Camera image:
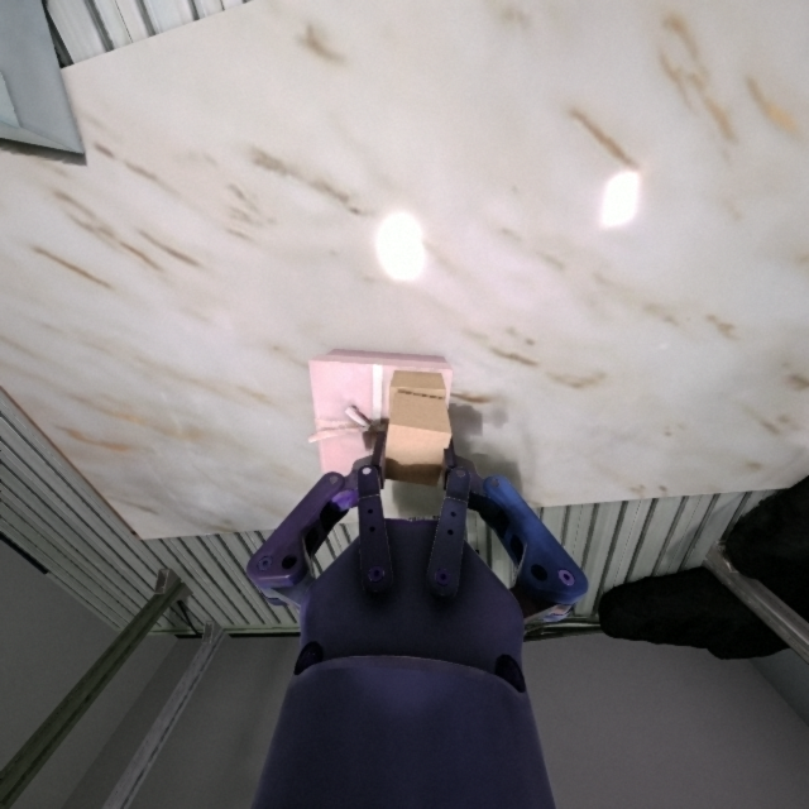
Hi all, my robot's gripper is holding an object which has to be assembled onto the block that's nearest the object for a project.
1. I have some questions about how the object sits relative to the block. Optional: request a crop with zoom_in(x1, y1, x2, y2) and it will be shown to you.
zoom_in(340, 360, 470, 490)
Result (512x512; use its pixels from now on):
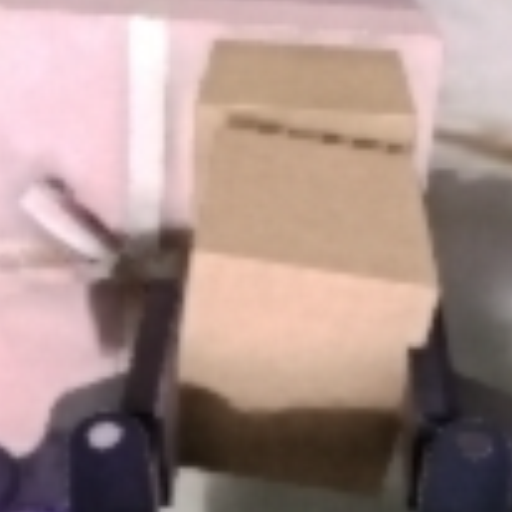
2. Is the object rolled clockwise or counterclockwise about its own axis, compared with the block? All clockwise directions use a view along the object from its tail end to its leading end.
clockwise
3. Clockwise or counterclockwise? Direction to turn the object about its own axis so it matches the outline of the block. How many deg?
6° counterclockwise
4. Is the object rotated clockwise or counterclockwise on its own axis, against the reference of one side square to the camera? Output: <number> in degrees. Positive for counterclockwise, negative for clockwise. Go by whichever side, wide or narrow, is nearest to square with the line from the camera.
-8
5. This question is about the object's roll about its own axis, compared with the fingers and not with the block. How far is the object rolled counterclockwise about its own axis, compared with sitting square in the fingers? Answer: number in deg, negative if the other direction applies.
-10
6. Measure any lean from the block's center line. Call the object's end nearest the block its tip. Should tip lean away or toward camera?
away
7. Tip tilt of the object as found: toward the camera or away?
As found, the tip is tilted 4° toward the camera.
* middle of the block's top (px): (298, 219)
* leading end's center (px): (297, 236)
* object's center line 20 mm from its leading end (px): (295, 289)
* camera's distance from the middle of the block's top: 21.5 cm
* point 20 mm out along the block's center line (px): (297, 264)
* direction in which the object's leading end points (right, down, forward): [0.06, -0.48, 0.88]
